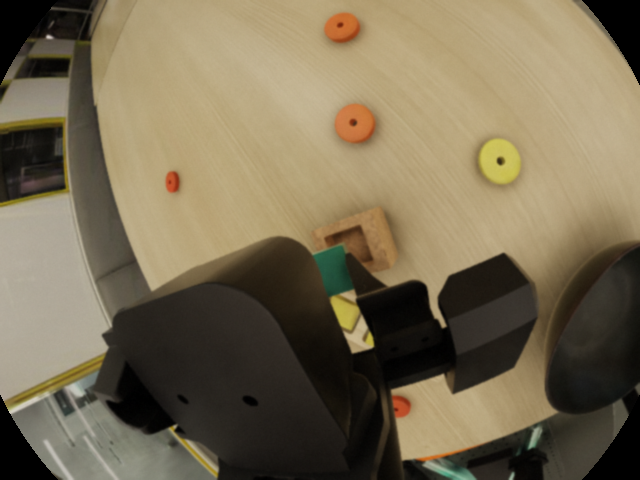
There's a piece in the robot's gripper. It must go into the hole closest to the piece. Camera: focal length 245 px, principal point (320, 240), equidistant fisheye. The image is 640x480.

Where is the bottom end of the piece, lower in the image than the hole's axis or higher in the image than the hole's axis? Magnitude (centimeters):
Lower, 1.04 cm
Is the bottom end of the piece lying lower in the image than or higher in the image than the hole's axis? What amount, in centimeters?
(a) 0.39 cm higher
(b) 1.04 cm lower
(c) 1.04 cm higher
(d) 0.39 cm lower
b
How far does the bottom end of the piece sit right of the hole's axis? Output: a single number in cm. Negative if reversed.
-0.64
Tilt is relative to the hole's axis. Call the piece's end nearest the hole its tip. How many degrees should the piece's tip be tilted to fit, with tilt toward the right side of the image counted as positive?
16.6°
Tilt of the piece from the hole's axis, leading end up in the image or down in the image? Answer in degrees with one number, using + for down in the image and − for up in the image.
9.4
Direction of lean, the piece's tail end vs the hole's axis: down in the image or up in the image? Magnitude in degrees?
Up, 9.4°
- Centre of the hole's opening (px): (348, 250)
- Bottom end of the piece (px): (331, 267)
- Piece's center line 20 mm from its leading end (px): (327, 273)
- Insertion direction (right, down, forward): [0.46, -0.22, 0.86]
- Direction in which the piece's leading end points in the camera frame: [0.18, -0.08, 0.98]
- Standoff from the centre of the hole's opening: 1.88 cm
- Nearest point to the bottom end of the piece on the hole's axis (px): (339, 256)
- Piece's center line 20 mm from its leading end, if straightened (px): (320, 276)
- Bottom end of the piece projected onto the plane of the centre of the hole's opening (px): (341, 260)
